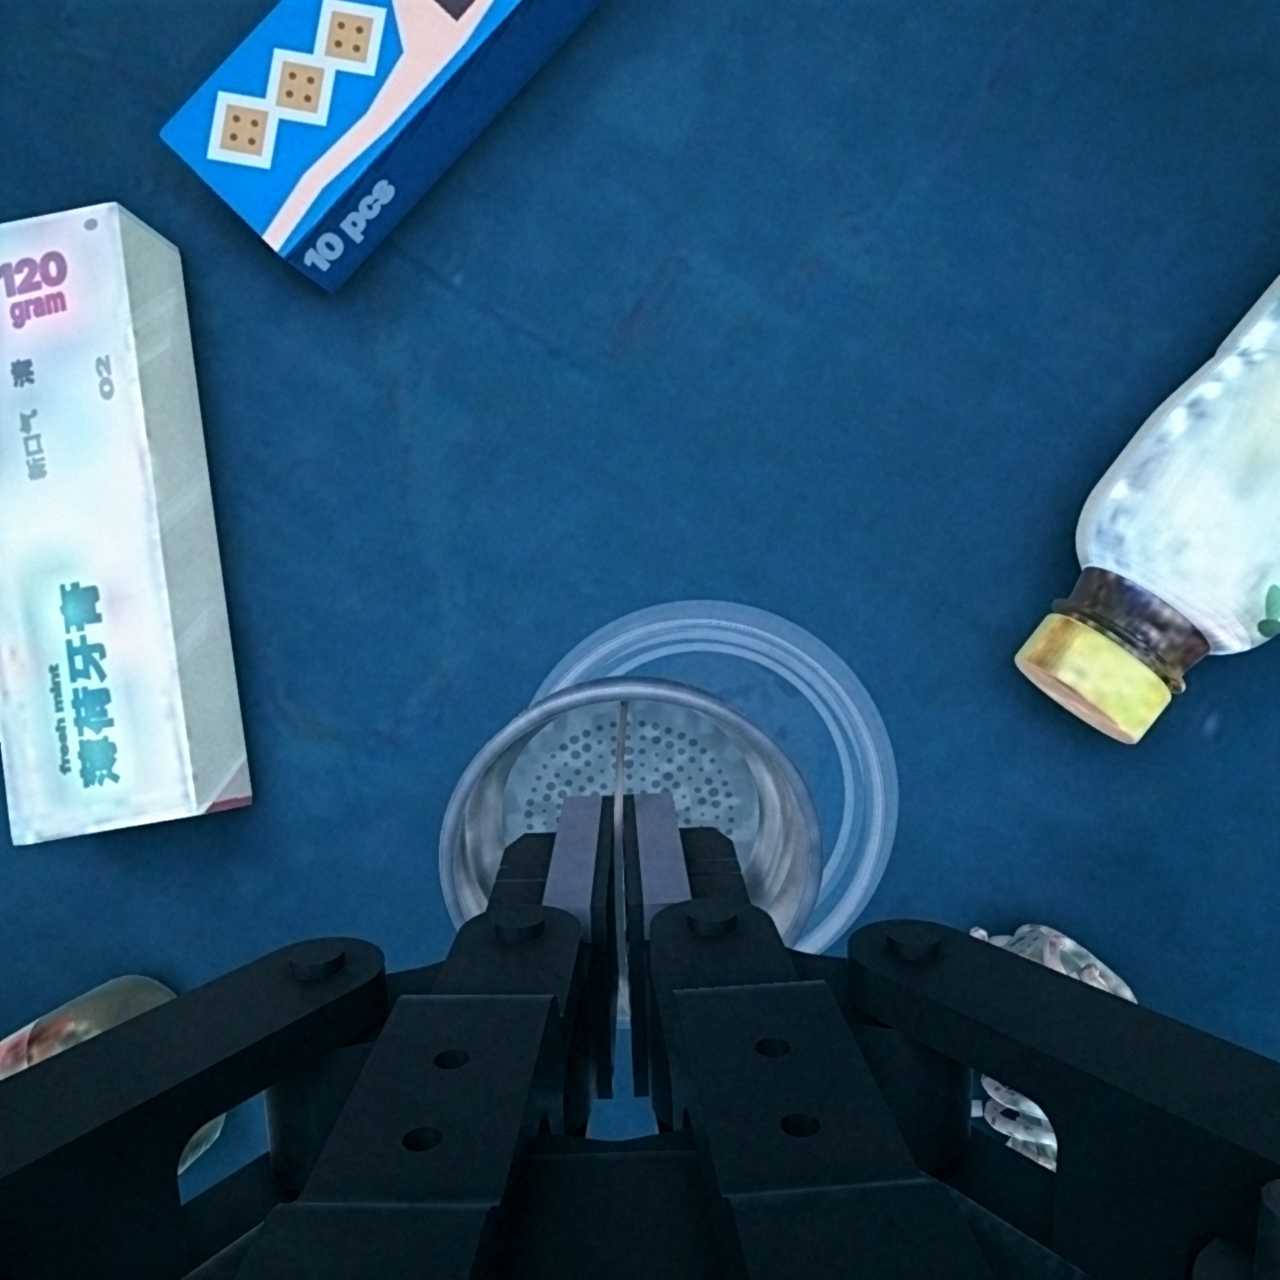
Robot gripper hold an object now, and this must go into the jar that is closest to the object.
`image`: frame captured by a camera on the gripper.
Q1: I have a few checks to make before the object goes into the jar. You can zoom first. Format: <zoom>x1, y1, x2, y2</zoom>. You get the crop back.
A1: <zoom>210, 490, 950, 1230</zoom>
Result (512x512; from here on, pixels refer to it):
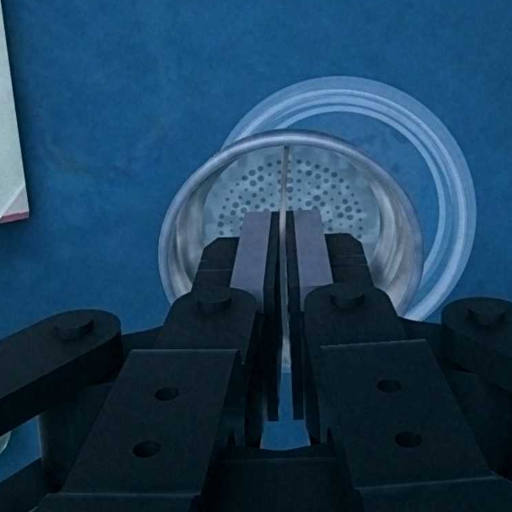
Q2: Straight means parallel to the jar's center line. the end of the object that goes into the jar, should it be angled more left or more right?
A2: right
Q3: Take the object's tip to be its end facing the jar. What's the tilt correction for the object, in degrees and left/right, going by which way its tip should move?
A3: 6° right
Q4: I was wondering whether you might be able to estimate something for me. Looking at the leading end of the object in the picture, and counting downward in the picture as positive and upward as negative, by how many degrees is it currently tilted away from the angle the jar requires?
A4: -19°
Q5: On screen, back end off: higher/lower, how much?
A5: Lower, 19°
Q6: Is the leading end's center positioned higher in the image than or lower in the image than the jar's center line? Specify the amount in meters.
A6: 0.0000 m
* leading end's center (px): (290, 225)
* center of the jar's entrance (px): (335, 219)
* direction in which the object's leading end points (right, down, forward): [-0.02, -0.31, 0.95]
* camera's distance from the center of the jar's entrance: 18.6 cm
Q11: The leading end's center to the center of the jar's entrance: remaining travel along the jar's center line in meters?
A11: Can't tell exactly when looking along the axis: about 0.0060 to 0.0250 m. A look from the side would settle it.
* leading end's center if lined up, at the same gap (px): (332, 226)
